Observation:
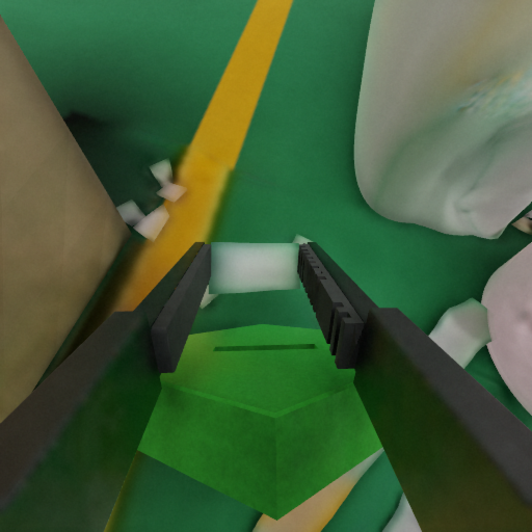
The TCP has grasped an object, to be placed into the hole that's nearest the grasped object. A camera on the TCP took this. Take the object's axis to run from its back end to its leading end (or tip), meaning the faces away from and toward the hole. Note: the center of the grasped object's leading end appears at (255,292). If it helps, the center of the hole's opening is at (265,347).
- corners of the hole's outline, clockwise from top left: (215,346), (314,343), (318,348), (212,351)
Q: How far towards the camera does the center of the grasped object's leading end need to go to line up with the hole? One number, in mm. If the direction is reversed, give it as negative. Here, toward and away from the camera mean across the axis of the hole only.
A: 1.9
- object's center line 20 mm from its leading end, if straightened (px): (255,244)
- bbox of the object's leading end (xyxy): [208, 291, 300, 294]
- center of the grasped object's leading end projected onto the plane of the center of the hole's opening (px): (256,346)
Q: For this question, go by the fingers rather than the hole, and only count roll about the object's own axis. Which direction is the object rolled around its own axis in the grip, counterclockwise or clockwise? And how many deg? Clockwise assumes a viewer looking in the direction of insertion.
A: counterclockwise, 9°
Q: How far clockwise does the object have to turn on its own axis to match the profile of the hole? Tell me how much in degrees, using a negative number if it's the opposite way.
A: 9
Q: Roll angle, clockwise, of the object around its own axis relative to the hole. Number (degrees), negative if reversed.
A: -9
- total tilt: 1°
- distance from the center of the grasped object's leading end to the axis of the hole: 4.2 mm
